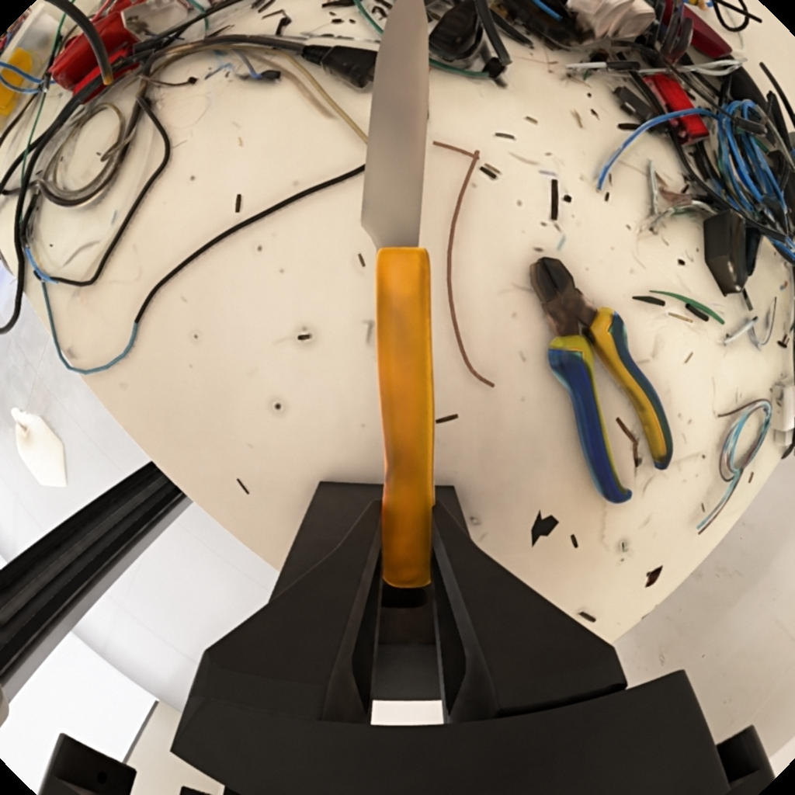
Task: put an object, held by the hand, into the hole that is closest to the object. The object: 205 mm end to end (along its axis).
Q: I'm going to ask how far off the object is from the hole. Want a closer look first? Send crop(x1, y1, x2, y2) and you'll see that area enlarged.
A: crop(260, 380, 560, 680)
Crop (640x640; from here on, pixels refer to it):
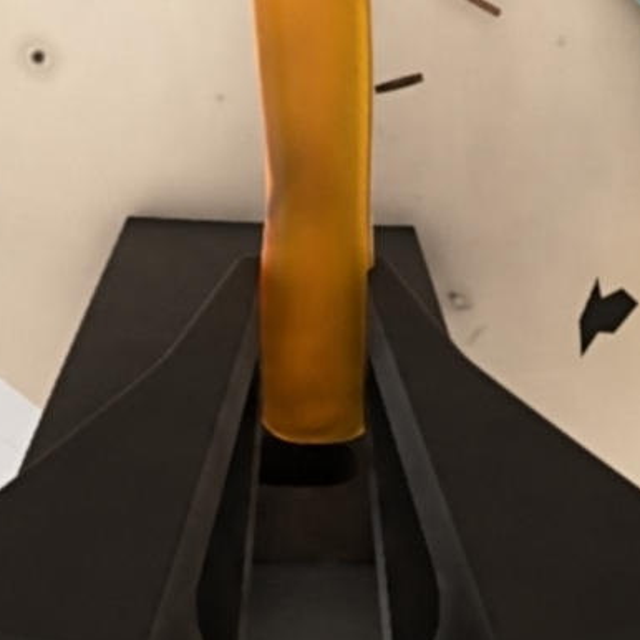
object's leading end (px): (316, 431)
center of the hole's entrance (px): (295, 460)
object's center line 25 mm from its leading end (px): (316, 301)
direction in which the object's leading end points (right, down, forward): [0.02, 0.97, 0.22]
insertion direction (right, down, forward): [-0.04, 0.97, 0.22]
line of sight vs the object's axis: 48°
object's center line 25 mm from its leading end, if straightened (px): (325, 301)
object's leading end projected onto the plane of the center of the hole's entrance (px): (315, 453)
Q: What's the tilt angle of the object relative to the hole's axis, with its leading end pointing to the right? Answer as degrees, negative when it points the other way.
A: 3
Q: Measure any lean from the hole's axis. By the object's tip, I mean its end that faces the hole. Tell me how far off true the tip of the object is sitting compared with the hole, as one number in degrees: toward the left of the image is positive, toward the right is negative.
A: -3°
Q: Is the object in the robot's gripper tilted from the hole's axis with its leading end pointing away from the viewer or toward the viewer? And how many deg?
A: 0°
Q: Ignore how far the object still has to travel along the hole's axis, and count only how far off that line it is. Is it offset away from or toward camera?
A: Away
